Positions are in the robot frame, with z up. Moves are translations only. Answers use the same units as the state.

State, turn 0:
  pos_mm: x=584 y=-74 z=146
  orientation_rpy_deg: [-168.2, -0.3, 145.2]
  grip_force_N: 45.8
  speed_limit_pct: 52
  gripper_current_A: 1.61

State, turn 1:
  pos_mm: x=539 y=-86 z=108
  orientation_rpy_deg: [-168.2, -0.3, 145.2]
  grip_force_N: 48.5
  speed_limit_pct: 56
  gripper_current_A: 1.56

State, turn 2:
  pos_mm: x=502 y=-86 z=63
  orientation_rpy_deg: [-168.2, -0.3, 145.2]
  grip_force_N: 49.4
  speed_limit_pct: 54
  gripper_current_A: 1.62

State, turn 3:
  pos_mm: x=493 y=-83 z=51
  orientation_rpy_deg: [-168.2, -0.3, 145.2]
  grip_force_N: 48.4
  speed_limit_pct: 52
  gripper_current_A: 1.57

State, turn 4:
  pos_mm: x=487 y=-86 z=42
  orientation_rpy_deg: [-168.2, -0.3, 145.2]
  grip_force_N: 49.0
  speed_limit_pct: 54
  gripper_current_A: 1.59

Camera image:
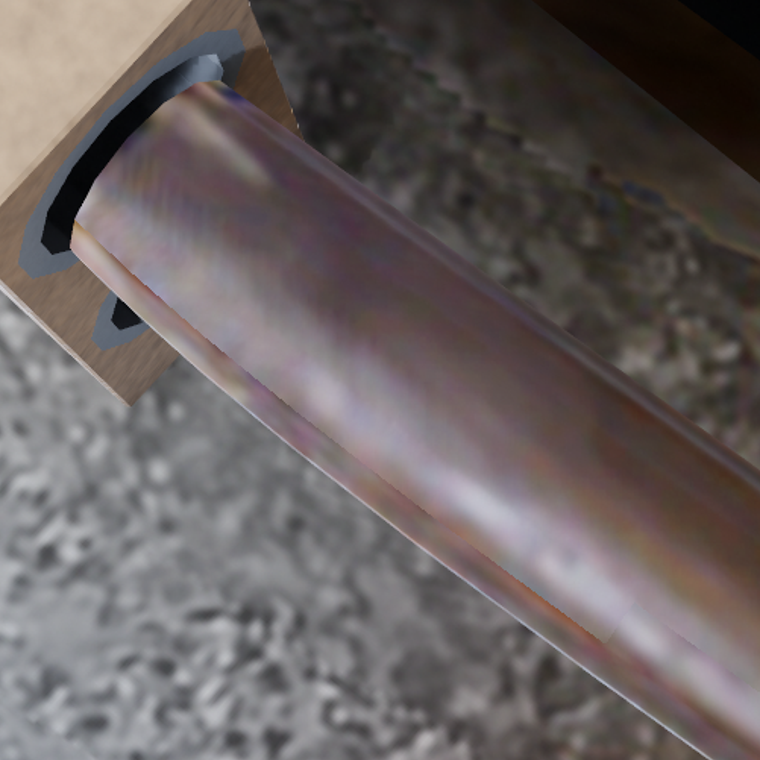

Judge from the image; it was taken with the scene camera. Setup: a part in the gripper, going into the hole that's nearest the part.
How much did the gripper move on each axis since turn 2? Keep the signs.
x=-15 y=0 z=-21
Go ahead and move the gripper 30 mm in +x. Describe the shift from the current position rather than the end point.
x=30 y=0 z=0
